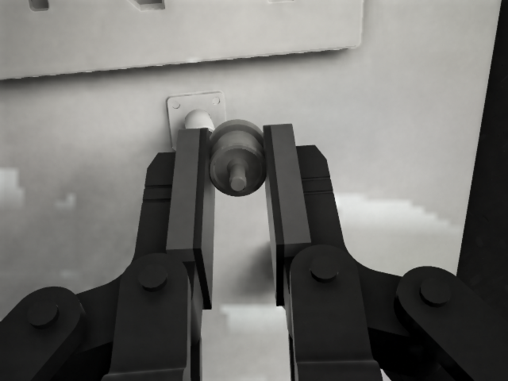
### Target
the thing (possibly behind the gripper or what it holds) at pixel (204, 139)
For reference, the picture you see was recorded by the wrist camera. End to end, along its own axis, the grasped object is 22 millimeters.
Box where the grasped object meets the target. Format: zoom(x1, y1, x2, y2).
zoom(180, 50, 330, 200)
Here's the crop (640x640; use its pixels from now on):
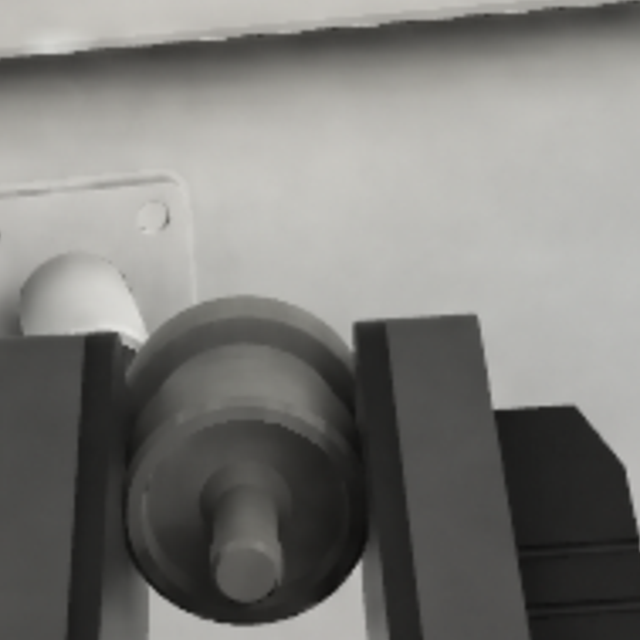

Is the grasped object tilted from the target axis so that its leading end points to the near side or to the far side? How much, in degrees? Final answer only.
far side, 4°

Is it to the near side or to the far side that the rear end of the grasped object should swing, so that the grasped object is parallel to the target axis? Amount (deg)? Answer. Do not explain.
far side, 4°

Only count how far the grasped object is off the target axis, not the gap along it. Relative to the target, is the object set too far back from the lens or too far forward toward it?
Too far forward toward the lens, 3.3 mm.

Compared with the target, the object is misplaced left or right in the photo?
Right

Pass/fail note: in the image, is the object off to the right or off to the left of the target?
Off to the right
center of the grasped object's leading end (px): (245, 411)
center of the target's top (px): (102, 383)
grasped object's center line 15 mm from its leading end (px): (245, 516)
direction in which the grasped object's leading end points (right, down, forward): [-0.03, -0.45, 0.89]
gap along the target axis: 20.1 mm
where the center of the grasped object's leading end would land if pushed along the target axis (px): (190, 298)
